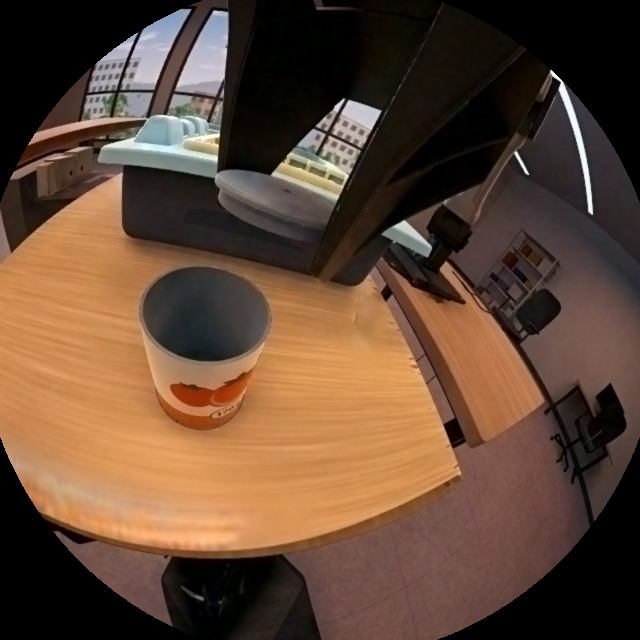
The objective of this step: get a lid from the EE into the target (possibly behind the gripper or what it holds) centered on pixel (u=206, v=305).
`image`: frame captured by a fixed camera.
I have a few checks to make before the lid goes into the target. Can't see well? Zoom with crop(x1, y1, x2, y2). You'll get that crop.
crop(100, 100, 400, 400)
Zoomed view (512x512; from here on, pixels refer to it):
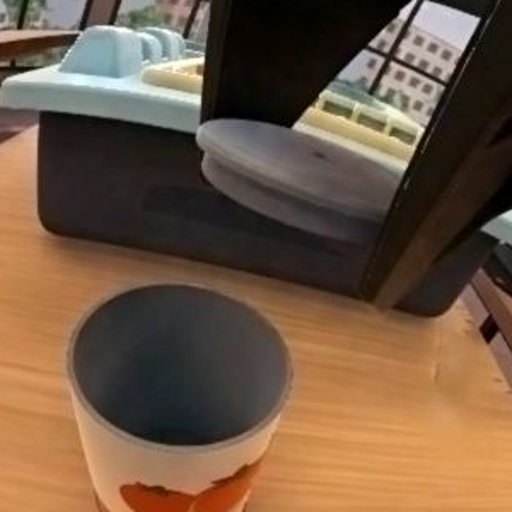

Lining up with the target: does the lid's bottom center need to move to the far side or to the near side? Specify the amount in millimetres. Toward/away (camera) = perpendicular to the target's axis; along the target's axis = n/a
19.9 mm to the near side

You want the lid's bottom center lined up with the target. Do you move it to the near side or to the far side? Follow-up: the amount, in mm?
19.9 mm to the near side

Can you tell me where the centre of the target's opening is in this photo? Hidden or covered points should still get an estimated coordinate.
[182, 350]

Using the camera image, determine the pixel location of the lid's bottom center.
[306, 190]

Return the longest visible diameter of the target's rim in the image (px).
215

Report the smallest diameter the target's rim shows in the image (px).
160

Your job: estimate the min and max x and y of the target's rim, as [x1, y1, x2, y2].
[72, 283, 287, 446]

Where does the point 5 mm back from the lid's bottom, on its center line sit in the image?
[316, 167]

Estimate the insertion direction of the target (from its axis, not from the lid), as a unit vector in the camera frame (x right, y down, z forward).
[-0.42, 0.67, 0.61]

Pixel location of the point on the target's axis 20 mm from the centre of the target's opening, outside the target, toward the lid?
[197, 259]

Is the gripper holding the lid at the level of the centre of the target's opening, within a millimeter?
no

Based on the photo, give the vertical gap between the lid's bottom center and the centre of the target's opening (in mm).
29.2

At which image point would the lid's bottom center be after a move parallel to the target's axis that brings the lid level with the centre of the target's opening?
[264, 306]

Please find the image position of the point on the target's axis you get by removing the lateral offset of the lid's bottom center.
[209, 207]
